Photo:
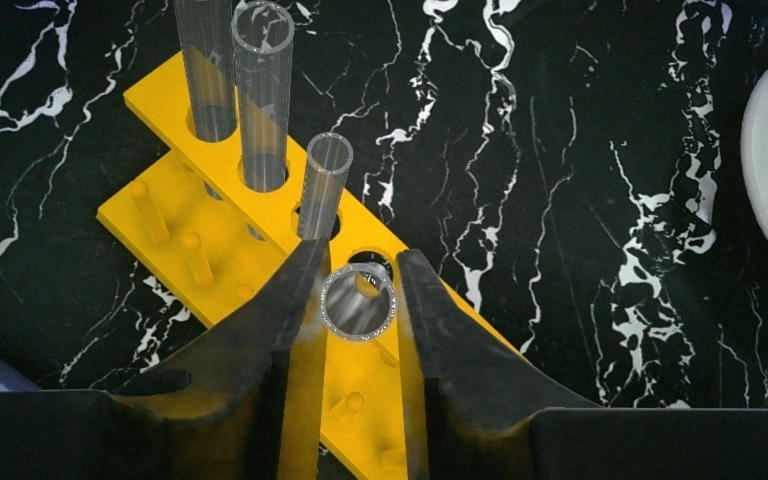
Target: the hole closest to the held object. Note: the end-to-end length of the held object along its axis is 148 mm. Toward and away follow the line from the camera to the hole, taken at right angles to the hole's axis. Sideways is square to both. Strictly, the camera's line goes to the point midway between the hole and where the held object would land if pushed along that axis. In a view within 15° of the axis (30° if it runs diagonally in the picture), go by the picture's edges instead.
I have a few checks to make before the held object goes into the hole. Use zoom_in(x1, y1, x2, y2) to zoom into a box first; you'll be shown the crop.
zoom_in(280, 210, 440, 370)
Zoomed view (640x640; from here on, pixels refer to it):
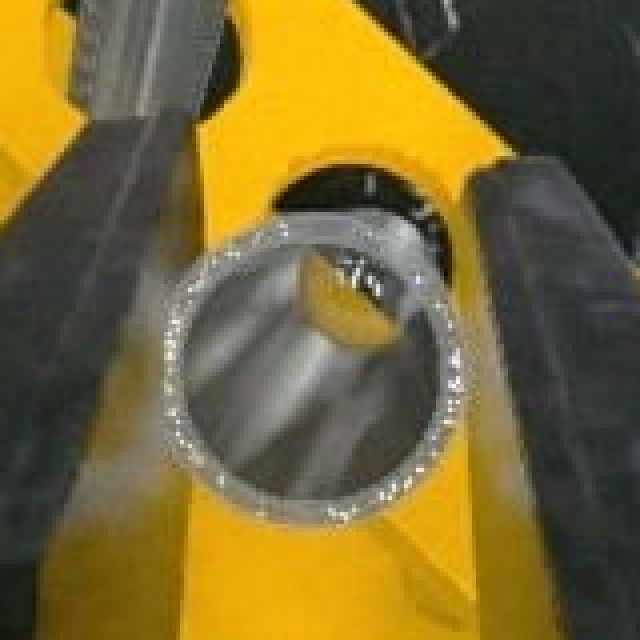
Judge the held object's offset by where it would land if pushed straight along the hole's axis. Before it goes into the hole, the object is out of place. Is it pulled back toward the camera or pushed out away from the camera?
Pulled back
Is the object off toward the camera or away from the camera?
toward the camera
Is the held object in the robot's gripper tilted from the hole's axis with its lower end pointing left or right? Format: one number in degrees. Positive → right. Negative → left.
0
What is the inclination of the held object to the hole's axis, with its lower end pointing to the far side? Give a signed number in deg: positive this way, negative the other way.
19
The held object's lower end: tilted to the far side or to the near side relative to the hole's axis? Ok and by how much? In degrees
19 degrees to the far side
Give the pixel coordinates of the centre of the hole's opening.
(363, 242)
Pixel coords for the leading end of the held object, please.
(365, 281)
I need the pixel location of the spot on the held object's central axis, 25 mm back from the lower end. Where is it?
(360, 289)
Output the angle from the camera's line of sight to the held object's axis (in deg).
2
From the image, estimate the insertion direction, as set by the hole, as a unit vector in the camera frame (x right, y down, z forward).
[-0.16, 0.31, 0.94]
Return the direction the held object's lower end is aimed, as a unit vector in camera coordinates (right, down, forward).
[0.00, 0.03, 1.00]
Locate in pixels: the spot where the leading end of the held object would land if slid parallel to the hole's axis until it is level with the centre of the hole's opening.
(360, 290)
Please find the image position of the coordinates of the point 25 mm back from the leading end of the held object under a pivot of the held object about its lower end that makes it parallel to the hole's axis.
(402, 214)
